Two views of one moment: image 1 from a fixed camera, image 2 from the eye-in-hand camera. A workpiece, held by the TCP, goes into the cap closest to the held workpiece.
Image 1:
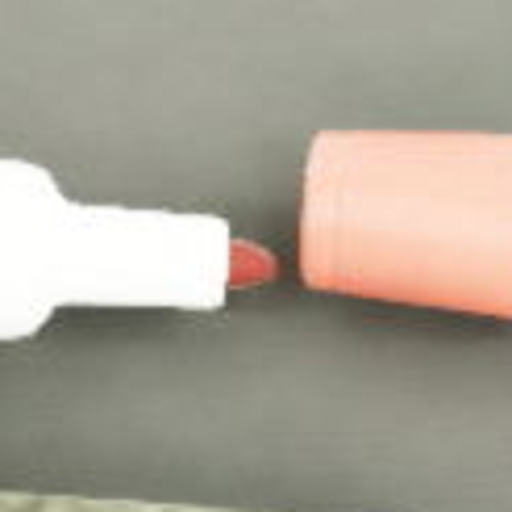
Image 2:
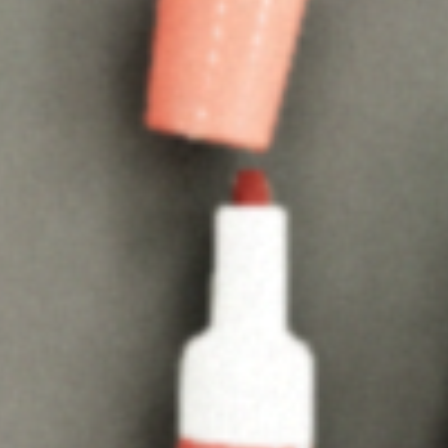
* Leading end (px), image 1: (275, 266)
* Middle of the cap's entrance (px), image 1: (311, 209)
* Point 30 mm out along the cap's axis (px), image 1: (18, 186)
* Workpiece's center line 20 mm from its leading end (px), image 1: (71, 253)
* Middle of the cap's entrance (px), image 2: (206, 138)
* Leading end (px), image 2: (251, 169)
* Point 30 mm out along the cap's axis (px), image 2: (162, 363)
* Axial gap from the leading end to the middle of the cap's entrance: 3 mm
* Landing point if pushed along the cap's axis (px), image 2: (254, 149)
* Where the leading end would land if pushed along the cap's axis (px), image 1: (302, 268)
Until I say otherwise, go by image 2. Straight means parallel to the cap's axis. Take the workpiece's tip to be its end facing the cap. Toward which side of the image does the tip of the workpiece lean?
Left
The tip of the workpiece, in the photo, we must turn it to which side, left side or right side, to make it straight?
right
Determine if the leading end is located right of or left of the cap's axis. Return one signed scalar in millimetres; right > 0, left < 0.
6
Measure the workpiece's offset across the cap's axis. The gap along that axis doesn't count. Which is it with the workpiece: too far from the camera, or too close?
Too far from the camera, 3 mm.
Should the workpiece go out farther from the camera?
No
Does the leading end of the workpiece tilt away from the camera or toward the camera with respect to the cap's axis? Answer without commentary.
Away
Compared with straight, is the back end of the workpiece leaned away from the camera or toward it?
Toward the camera
